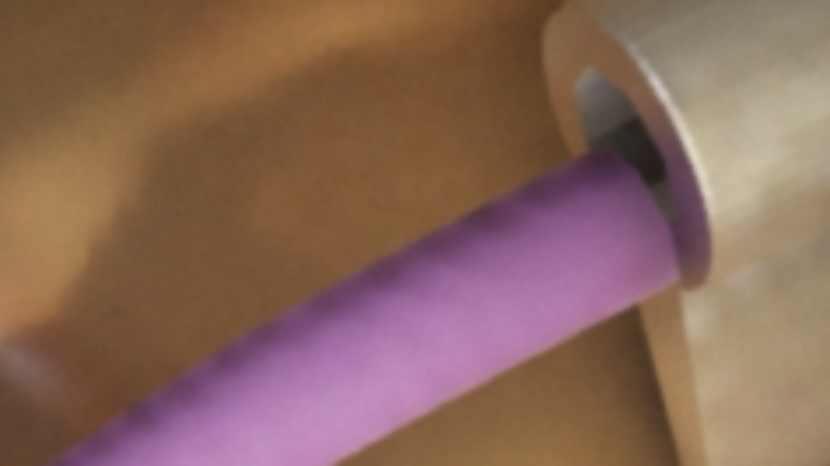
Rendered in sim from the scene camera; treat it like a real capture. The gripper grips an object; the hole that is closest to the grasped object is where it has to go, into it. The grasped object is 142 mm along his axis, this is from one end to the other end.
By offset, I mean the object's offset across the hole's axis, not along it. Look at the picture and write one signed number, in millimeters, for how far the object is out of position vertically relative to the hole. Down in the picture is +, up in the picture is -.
+5 mm
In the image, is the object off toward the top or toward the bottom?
Bottom
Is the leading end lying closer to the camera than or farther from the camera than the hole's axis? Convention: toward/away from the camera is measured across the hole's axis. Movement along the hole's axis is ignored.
Farther
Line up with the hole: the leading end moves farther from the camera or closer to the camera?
Closer
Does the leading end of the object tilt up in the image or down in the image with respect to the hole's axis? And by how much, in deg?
1° up
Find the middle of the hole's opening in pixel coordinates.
(623, 151)
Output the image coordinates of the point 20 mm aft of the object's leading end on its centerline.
(412, 331)
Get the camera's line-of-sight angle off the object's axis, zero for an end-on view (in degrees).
72
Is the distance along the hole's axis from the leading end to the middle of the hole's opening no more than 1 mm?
Yes
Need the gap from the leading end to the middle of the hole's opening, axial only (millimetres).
1
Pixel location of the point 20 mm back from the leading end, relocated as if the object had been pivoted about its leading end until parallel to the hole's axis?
(411, 329)
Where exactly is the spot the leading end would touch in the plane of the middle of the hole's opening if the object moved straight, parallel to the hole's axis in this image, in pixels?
(643, 212)
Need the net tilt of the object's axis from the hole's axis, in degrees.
1
